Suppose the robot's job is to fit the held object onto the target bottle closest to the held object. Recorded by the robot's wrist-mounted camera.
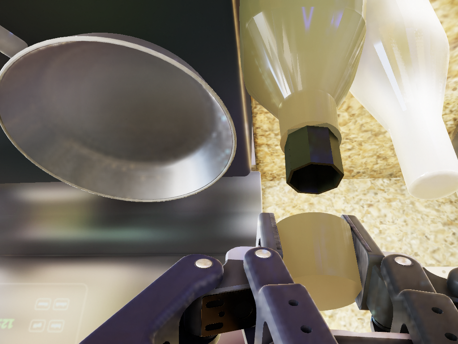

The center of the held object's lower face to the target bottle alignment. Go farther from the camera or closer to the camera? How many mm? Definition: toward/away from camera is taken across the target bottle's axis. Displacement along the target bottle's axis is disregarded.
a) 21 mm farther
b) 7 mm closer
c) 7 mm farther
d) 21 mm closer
c
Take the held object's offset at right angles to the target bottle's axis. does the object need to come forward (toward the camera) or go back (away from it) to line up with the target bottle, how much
back, 7 mm
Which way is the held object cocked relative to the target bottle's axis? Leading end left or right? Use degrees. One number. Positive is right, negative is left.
-1
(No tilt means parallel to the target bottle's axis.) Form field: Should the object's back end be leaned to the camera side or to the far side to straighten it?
The back end should be leaned 4° to the far side.
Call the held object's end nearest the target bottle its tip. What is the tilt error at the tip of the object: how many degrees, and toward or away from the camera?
4° away from the camera
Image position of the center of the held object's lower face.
(309, 233)
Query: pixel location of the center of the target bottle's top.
(314, 179)
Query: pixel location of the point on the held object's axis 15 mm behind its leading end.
(313, 267)
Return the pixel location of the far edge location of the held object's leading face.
(312, 252)
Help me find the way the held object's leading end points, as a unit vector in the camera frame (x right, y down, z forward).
[0.04, -0.76, 0.65]
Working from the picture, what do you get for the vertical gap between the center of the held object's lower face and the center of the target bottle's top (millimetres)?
32
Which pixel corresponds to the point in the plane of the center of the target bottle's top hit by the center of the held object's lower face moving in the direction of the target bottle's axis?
(303, 171)
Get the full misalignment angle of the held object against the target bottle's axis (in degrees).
4
